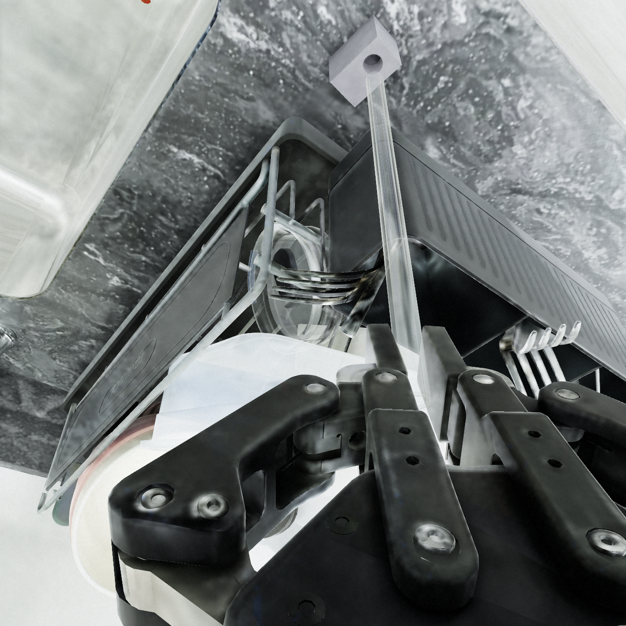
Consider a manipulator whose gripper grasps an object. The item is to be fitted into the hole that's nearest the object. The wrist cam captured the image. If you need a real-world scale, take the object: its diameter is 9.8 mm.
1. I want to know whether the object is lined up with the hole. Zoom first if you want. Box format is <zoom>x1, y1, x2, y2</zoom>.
<zoom>320, 30, 420, 130</zoom>
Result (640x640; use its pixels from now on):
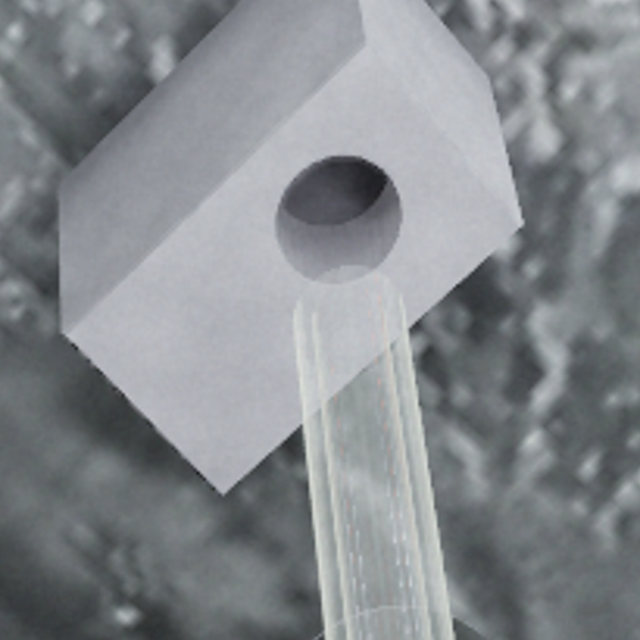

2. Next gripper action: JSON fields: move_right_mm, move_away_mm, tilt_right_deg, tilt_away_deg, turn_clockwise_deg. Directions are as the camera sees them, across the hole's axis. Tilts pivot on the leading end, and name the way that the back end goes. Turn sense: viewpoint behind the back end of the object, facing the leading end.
{"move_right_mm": 0.4, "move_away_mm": -4.3, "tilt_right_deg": 1, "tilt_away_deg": -1, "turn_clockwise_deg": 0}
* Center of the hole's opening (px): [338, 220]
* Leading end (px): [348, 321]
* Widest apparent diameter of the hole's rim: 133 px
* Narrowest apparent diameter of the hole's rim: 121 px
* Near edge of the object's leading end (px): [340, 266]
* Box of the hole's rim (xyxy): [275, 155, 401, 283]
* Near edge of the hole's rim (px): [328, 156]
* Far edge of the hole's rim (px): [347, 282]
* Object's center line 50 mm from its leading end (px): [386, 619]
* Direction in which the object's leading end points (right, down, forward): [0.02, -0.77, 0.64]
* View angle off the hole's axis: 24°
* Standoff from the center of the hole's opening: 10.4 mm
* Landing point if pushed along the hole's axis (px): [340, 268]
